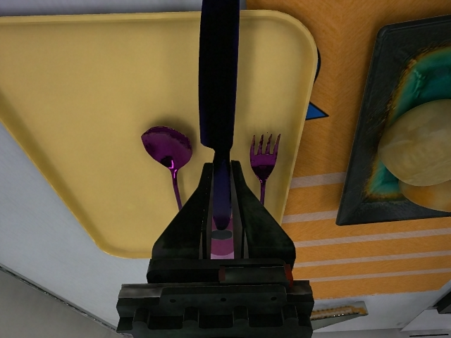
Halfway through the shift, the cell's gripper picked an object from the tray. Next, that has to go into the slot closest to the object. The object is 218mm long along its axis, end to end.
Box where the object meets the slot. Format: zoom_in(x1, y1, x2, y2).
zoom_in(200, 160, 300, 260)
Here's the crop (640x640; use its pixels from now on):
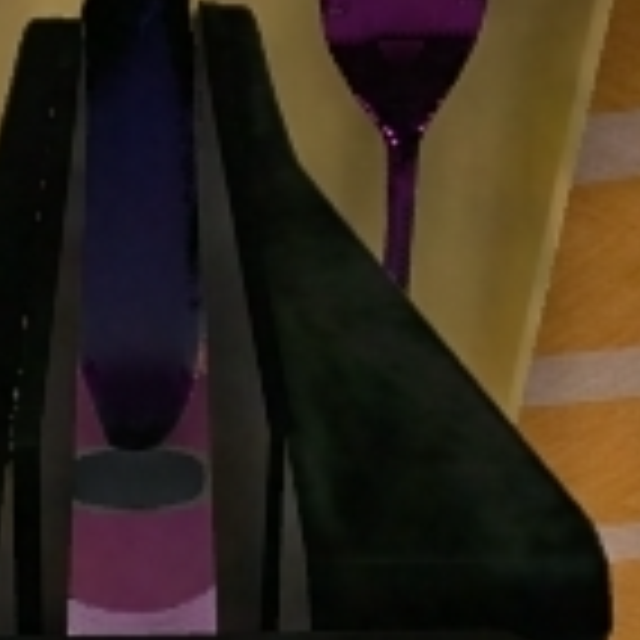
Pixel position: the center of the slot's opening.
(135, 478)
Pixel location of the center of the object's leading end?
(134, 444)
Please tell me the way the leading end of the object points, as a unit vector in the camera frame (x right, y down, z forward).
[-0.01, 0.61, 0.79]
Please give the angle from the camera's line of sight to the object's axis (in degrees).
26
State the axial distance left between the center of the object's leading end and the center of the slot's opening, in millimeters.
0
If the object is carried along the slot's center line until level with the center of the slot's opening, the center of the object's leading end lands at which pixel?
(134, 444)
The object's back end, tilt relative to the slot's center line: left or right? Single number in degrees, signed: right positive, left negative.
3
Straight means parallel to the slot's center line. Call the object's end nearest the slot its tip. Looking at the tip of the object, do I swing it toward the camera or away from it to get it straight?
Away
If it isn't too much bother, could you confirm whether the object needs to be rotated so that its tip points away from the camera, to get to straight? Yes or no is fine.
Yes
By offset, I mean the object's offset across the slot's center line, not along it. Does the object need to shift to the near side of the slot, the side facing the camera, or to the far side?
near
